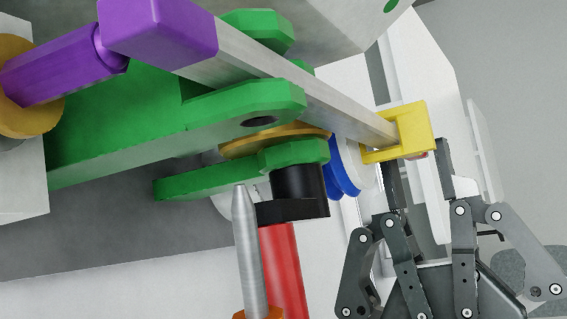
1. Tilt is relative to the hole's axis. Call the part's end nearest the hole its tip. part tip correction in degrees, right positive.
-2

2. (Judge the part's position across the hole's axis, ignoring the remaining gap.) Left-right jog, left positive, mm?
-7.5 mm

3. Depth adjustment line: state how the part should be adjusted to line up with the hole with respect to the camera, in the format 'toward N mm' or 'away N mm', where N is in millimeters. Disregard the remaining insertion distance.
away 6.8 mm

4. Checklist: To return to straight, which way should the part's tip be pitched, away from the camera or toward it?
The tip should be pitched 15° away from the camera.
